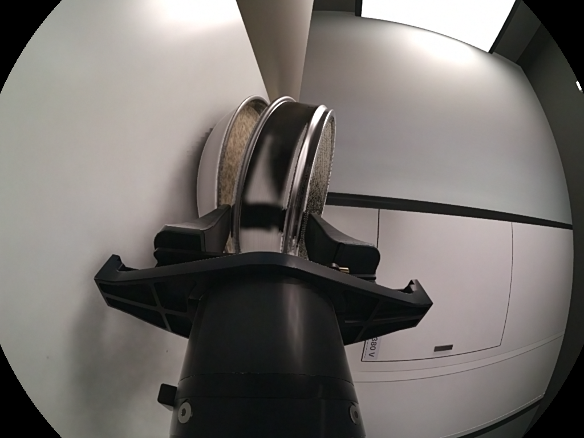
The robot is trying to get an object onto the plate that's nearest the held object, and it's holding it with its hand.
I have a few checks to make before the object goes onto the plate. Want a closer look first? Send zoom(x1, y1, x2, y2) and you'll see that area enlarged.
zoom(150, 40, 490, 380)
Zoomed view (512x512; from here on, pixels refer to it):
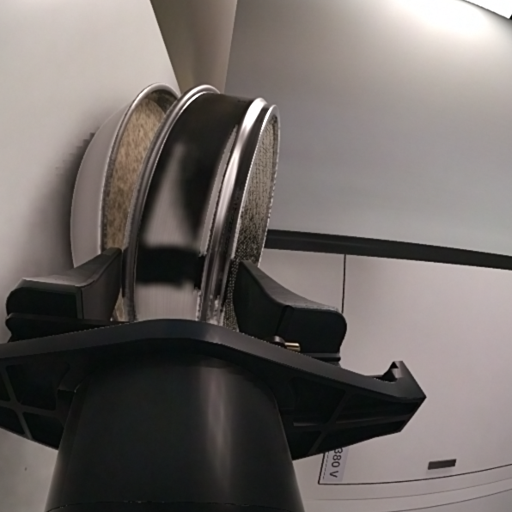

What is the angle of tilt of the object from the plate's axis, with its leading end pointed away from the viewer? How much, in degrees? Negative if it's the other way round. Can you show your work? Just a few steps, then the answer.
If it were straight, the object would be seen about 77° from end-on
It's seen about 73° from end-on
Its tail end leans 77 - 73 = 4° toward the viewer, so its leading end points away from the viewer
Answer: 4
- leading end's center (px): [190, 228]
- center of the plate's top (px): [168, 222]
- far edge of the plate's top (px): [196, 224]
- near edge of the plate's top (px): [103, 218]
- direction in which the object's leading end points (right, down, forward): [-0.96, -0.22, 0.20]
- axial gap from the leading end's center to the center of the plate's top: 21.0 mm
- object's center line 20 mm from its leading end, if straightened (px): [217, 230]
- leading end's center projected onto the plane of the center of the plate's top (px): [163, 227]
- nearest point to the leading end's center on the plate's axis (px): [194, 223]
